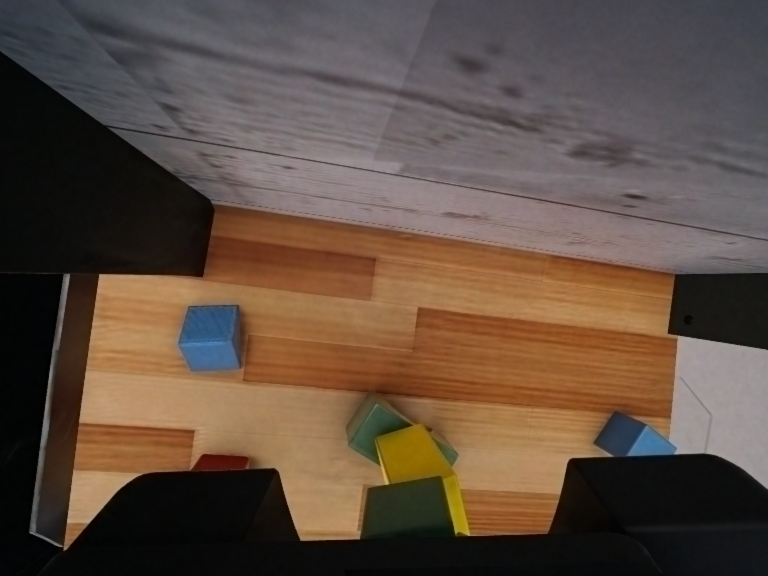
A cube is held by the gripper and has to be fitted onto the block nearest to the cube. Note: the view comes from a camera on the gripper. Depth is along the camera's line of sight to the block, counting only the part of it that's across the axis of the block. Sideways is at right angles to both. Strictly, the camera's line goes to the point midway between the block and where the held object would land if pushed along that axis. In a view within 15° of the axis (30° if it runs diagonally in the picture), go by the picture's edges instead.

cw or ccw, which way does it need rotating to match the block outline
ccw
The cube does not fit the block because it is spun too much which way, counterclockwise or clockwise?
clockwise
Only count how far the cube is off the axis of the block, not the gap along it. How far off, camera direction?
13.5 mm too close to the camera.
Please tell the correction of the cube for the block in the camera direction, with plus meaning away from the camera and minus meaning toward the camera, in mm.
+13.5 mm
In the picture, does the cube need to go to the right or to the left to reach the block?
It needs to go to the right.
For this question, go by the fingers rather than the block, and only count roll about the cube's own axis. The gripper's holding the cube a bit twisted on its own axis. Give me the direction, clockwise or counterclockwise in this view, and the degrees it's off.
Counterclockwise, 8°
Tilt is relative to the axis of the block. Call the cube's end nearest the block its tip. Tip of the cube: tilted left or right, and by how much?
Right by 10°
